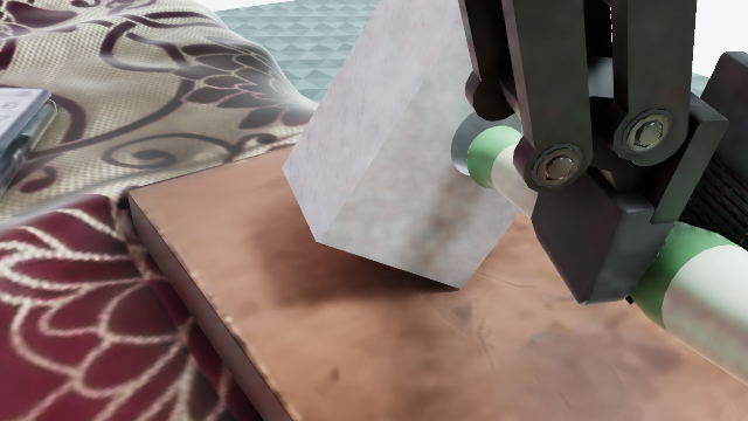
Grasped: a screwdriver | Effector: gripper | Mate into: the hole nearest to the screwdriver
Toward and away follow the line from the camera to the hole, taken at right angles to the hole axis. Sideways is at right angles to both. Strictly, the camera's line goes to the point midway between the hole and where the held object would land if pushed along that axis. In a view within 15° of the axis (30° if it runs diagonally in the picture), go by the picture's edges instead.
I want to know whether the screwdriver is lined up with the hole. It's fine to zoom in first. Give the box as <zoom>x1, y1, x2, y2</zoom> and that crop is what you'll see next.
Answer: <zoom>410, 70, 550, 210</zoom>
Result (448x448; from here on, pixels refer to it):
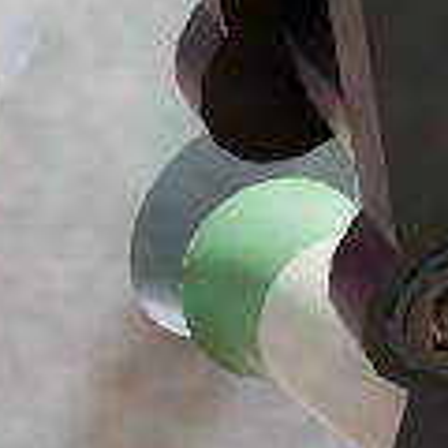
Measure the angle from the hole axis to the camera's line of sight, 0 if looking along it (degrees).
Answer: 41°
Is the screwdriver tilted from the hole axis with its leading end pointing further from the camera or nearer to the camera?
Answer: Further
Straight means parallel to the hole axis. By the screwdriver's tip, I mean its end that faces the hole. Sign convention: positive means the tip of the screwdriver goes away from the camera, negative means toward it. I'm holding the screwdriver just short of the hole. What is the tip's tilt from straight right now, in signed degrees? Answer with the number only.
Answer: 14
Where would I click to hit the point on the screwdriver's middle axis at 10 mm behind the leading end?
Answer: (327, 311)
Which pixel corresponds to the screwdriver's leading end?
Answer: (267, 273)
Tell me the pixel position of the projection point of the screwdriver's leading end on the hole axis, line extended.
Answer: (273, 254)
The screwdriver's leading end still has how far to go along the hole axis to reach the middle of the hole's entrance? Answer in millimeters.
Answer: 4.3 mm
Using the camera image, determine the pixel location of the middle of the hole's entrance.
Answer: (244, 227)
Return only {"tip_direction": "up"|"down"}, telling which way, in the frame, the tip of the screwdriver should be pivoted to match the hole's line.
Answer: {"tip_direction": "up"}
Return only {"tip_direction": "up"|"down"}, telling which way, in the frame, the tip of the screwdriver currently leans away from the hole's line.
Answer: {"tip_direction": "down"}
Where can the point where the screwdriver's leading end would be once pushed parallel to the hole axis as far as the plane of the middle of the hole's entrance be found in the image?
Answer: (238, 246)
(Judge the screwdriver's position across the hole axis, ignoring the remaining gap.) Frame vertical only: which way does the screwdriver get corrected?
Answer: Toward the top
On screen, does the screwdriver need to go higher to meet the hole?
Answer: Yes
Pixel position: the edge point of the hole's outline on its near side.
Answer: (170, 159)
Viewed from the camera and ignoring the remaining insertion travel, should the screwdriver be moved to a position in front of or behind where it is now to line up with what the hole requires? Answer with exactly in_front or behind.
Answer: in_front
